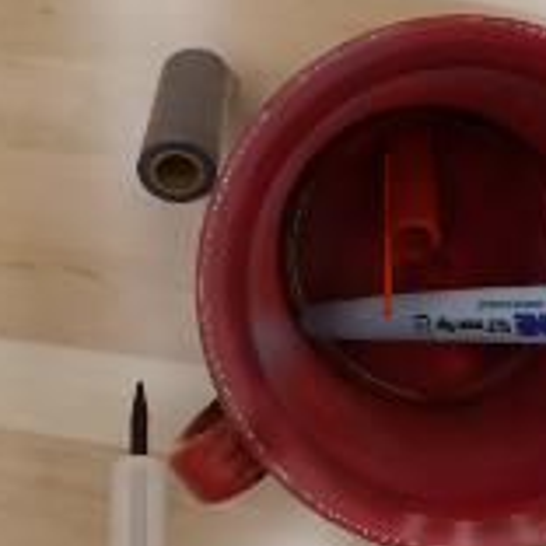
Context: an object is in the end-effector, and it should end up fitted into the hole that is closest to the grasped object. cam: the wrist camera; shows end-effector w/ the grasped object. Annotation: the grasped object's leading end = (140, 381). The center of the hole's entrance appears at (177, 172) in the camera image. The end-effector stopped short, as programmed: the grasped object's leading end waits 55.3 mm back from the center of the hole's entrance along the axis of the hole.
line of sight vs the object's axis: 52 degrees
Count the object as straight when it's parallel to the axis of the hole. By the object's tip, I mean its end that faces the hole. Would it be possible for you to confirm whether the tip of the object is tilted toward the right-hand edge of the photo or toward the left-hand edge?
It is tilted toward the left-hand edge.
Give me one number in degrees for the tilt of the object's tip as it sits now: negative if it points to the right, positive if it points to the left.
+7°
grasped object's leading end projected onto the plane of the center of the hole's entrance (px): (179, 165)
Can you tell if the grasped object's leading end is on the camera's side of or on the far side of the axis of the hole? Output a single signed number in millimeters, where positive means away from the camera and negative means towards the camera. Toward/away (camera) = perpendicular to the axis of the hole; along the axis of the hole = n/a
-2.0
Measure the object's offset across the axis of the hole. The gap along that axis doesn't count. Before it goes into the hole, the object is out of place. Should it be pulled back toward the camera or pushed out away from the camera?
Pushed out
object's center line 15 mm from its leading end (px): (138, 465)
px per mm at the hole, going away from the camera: 3.9
